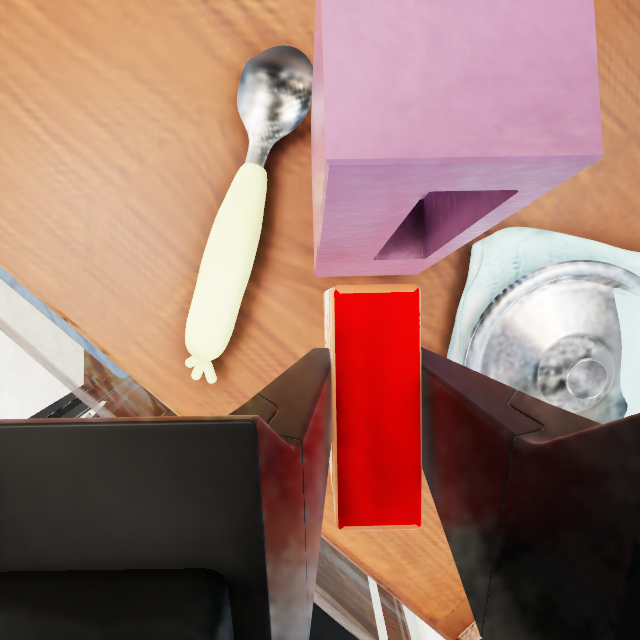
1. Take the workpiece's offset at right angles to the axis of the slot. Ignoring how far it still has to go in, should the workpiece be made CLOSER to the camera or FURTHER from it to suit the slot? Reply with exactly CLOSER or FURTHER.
FURTHER
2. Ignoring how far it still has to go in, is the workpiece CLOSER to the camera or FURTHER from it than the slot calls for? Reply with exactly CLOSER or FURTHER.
CLOSER
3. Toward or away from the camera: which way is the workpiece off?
Toward the camera
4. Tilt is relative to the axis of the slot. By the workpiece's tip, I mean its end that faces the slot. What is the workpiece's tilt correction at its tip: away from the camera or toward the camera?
The tip needs 5.6° away from the camera.
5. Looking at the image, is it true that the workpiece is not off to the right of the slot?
Yes
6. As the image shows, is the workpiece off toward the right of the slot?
No
